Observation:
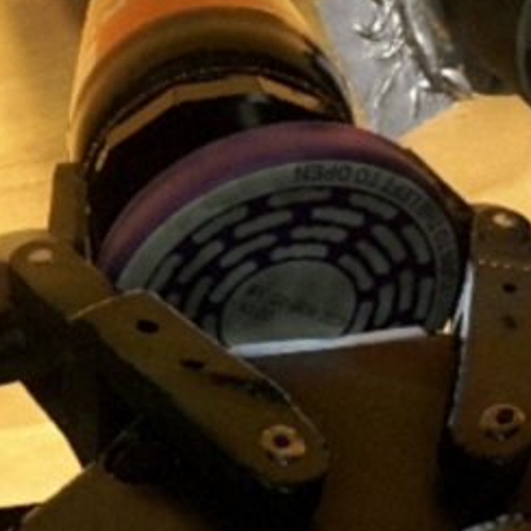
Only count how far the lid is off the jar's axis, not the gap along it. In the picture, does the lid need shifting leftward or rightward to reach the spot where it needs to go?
It needs shifting leftward.
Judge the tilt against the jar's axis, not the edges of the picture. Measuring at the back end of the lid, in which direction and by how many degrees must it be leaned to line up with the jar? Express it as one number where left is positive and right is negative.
+3°
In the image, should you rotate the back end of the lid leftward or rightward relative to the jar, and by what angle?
Leftward, 3°
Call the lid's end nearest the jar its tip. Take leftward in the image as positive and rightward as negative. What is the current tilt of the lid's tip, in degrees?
3°
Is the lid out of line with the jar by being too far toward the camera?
No
